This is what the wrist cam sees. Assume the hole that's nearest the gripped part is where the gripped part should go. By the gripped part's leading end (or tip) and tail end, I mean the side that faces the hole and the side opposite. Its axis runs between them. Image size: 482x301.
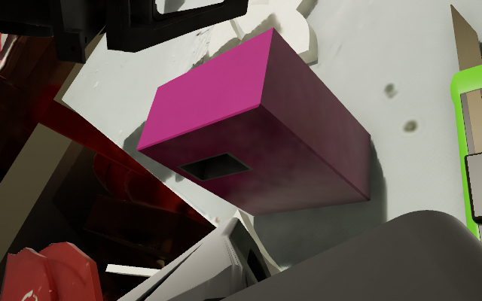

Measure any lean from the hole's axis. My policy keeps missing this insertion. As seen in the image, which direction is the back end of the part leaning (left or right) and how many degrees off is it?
Right, 3 degrees
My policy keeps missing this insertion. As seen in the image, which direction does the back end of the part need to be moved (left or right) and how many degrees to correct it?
Left, 3 degrees
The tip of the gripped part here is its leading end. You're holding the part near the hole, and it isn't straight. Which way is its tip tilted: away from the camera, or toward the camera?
toward
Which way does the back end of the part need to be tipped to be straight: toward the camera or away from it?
The back end needs to be tipped toward the camera.
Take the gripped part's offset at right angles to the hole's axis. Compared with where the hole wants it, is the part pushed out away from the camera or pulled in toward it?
Pushed out
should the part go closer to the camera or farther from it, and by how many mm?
closer to the camera, 4.0 mm
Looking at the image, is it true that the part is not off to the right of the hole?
No
